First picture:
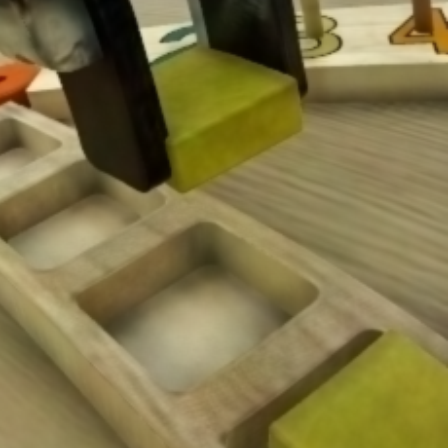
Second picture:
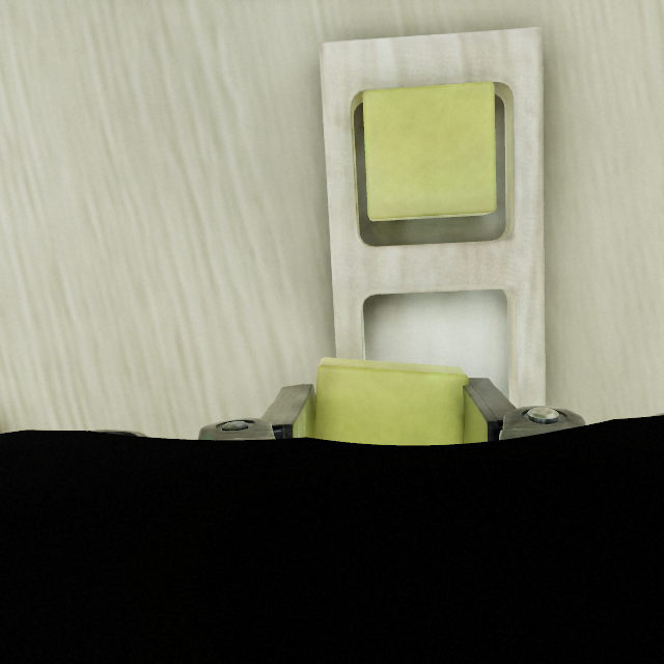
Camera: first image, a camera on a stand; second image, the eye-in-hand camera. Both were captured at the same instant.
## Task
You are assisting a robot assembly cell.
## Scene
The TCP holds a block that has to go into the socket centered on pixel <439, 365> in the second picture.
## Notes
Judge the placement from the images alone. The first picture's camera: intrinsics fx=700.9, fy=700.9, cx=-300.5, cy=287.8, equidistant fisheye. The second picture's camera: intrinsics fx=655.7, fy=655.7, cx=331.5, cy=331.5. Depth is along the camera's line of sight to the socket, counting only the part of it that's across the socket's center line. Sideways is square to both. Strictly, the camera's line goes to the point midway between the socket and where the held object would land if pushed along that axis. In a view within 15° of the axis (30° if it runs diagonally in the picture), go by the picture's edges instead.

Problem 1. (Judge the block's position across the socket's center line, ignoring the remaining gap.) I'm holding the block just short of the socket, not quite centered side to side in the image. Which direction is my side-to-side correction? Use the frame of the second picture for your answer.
Rightward.

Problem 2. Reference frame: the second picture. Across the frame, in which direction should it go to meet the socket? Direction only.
right

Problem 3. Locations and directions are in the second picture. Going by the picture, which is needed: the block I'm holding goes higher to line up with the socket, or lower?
higher

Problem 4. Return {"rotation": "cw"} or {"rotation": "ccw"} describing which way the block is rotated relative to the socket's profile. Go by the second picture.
{"rotation": "cw"}

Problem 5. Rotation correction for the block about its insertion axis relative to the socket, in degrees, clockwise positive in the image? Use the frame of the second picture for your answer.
-6

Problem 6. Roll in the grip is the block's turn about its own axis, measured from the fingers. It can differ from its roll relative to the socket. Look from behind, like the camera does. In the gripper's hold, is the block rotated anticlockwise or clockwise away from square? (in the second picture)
It's rotated clockwise by 7 degrees.
